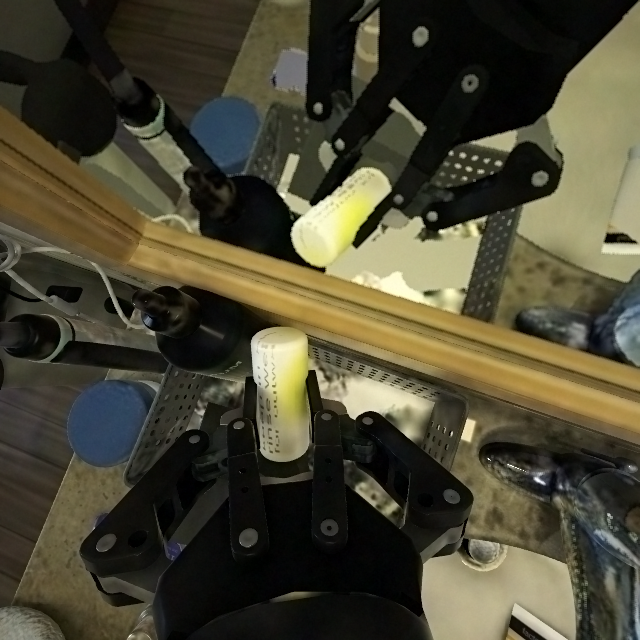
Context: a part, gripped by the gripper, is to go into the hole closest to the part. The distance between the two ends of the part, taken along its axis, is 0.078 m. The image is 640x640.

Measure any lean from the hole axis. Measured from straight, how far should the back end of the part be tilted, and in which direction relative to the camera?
13.1°, away from the camera
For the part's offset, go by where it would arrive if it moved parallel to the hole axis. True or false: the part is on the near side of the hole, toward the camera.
True
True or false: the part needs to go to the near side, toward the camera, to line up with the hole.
False
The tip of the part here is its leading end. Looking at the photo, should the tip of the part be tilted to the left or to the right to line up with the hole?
To the left.
